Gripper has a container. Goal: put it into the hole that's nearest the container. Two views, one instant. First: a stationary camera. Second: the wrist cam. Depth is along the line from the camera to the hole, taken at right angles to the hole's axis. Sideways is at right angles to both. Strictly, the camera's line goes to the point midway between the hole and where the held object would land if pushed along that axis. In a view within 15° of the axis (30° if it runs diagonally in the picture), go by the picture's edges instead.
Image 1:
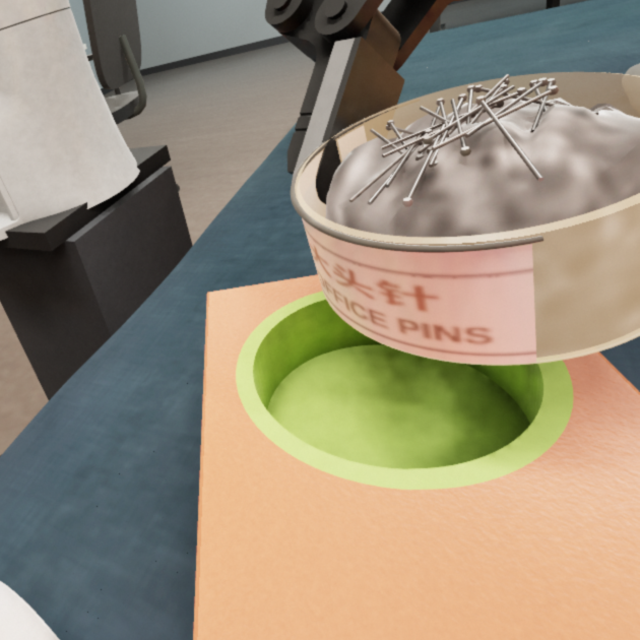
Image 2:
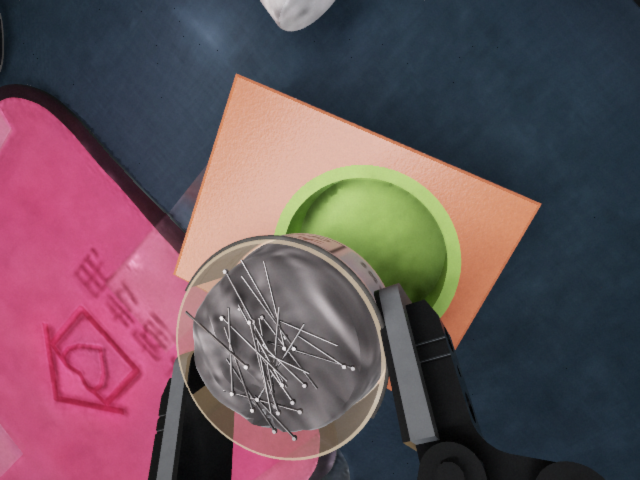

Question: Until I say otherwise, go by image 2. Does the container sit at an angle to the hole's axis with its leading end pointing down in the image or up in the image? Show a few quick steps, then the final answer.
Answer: Leading end at [303, 324]
30 mm back along its center line: [263, 358]
If it were straight, that would be at [266, 373]
The difference has a component of 13.7 px up in the image
At about 3.72 px/mm, that's 13.7 / 3.72 = 3.7 mm
Its rear end leans asin(3.7 / 30) = 7° that way, so its leading end points down in the image
So: down
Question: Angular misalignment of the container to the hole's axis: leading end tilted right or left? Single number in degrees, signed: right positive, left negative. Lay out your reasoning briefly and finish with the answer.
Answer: Leading end at [303, 324]
30 mm back along its center line: [263, 358]
If it were straight, that would be at [266, 373]
The difference has a component of 2.3 px left
At about 3.83 px/mm, that's 2.3 / 3.83 = 0.6 mm
Its rear end leans asin(0.6 / 30) = 1° that way, so its leading end points right
So: 1
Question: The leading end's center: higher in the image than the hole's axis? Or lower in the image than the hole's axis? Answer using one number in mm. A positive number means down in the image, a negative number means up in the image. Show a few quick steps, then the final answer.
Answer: Leading end at [303, 324], hole at [360, 261]
Gap along the axis ≈ 30.3 mm
Pushed straight in, it lands at [327, 293]
Its miss has a component of 34.8 px down in the image
Scale that way ≈ 2.52 px/mm
Offset = 34.8 / 2.52 = 13.8 mm
So: 13.8
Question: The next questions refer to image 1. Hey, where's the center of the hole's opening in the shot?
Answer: [380, 362]
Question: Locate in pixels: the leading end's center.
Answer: [475, 257]
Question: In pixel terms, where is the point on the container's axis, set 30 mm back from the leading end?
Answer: [460, 118]
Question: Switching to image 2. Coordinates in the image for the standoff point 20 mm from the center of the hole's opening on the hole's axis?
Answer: [350, 276]
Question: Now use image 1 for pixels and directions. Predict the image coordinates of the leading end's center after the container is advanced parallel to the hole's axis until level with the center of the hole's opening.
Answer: [473, 372]
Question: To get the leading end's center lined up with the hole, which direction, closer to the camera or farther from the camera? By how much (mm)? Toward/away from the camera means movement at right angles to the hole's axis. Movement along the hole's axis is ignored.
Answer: farther, 1.4 mm
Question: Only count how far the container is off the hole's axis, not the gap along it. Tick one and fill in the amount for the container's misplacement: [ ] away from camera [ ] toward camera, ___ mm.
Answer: Toward camera, 1.4 mm
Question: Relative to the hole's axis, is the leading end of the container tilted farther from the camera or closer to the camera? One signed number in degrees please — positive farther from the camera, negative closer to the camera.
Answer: 5
